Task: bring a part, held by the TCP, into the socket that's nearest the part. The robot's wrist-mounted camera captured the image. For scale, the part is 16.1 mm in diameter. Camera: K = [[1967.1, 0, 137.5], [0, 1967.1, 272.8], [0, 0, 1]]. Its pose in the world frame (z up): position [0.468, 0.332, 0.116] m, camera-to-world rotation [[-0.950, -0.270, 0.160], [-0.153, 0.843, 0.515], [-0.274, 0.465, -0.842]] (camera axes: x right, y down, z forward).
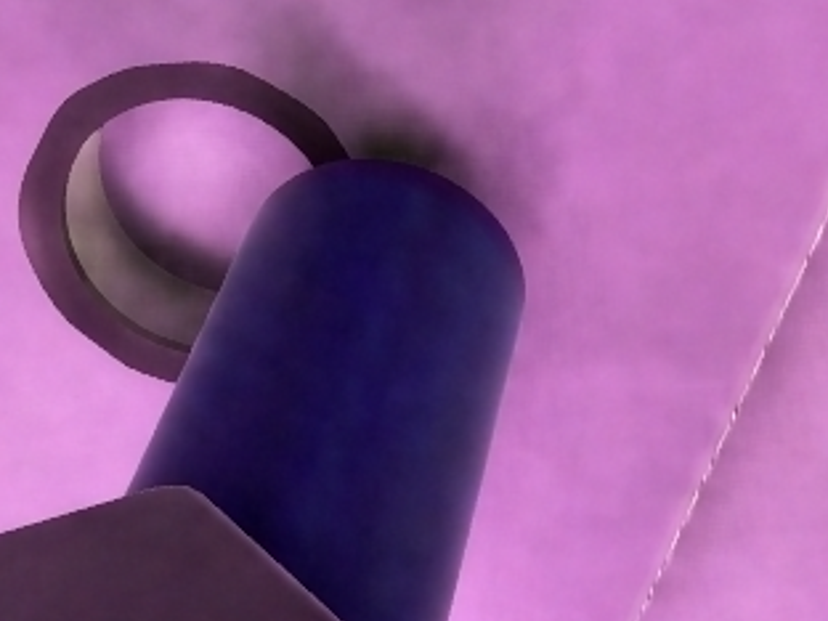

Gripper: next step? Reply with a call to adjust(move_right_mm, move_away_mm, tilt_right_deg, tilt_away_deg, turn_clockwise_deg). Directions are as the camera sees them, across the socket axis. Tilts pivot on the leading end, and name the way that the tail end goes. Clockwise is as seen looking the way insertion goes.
adjust(-10.8, 4.8, -1, -6, 0)
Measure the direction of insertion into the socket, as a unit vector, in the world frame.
[0.00, 0.00, -1.00]
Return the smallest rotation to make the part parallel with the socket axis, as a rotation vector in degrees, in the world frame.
[6, 0, 0]
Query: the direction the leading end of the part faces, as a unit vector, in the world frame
[0.00, -0.11, -0.99]
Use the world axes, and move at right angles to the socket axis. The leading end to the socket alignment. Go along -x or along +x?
+x
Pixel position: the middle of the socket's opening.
x=197, y=231
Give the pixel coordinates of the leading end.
x=382, y=277
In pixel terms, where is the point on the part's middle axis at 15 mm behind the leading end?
x=324, y=442
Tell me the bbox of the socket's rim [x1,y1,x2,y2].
[61, 99, 338, 355]
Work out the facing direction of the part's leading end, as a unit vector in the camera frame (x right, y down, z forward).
[0.29, -0.55, 0.78]
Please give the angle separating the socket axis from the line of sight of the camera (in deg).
31°
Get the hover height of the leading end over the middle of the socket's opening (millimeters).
4.2 mm
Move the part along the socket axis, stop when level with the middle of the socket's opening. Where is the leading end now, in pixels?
x=395, y=243
